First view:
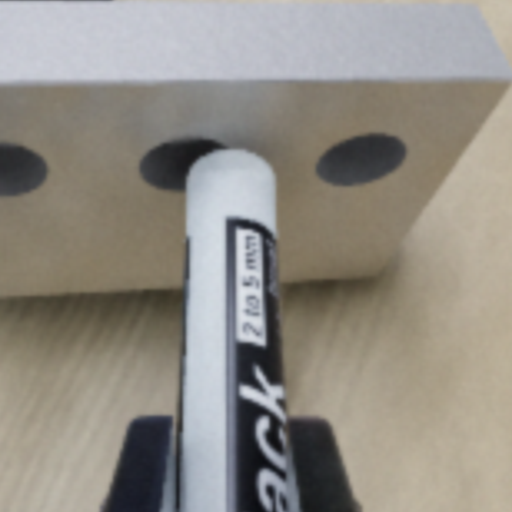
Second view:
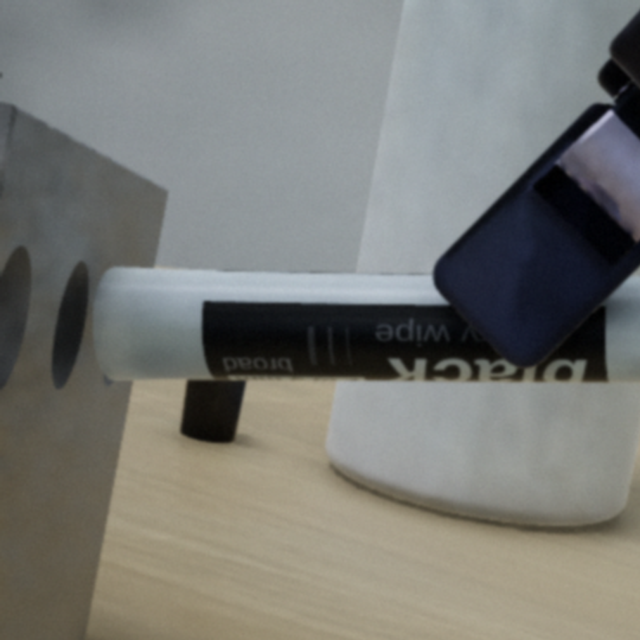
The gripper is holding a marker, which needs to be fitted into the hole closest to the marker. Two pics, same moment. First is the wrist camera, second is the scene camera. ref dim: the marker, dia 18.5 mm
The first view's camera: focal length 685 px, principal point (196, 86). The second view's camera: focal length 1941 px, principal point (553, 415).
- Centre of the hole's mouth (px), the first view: (186, 165)
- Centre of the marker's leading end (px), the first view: (230, 179)
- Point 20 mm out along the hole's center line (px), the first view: (196, 249)
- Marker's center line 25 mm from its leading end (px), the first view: (231, 278)
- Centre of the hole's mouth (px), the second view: (70, 325)
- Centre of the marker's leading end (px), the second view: (111, 323)
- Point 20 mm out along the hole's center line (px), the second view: (195, 349)
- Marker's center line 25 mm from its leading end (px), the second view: (261, 325)
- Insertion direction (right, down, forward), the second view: [-0.98, -0.19, -0.04]
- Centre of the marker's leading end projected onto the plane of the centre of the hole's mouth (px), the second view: (83, 318)
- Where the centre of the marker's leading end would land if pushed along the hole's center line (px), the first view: (227, 161)
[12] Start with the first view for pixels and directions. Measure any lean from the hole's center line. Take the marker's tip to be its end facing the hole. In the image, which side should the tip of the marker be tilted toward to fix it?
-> Left
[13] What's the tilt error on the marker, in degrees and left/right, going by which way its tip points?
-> 7° right
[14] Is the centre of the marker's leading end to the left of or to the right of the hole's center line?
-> Right
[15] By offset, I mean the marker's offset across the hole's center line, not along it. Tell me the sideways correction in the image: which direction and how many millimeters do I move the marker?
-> Left, 9.0 mm
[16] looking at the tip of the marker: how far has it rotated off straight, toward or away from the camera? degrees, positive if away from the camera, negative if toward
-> +12°
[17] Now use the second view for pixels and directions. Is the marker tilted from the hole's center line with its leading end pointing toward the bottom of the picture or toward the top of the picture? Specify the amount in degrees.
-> Down, 10°
